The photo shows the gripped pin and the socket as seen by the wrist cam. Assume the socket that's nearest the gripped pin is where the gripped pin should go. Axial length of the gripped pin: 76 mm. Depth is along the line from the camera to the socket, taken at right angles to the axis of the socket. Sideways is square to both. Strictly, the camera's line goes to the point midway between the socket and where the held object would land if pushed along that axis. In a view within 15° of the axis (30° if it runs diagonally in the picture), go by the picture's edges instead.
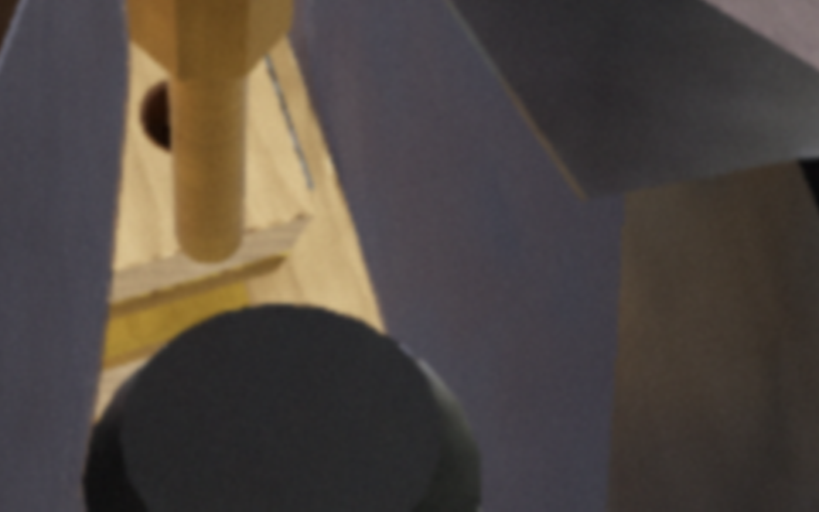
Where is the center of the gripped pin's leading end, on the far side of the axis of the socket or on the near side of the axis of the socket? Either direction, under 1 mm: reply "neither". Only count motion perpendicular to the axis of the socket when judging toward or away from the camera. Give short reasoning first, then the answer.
Lower end at (209, 235), socket at (177, 115)
Gap along the axis ≈ 27.7 mm
Pushed straight in, it lands at (154, 328)
Its miss has a component of 195.2 px to the near side
Scale that way ≈ 10.02 px/mm
Offset = 195.2 / 10.02 = 19.5 mm
Answer: near side

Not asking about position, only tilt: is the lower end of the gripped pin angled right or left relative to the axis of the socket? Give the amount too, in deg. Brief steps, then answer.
Lower end at (209, 235)
30 mm back along its center line: (208, 82)
If it were straight, that would be at (284, 105)
The difference has a component of 79.1 px left
At about 13.46 px/mm, that's 79.1 / 13.46 = 5.9 mm
Its top leans asin(5.9 / 30) = 11° that way, so its lower end points right
Answer: right, 11°
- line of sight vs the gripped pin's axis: 21°
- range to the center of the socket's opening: 23.1 cm
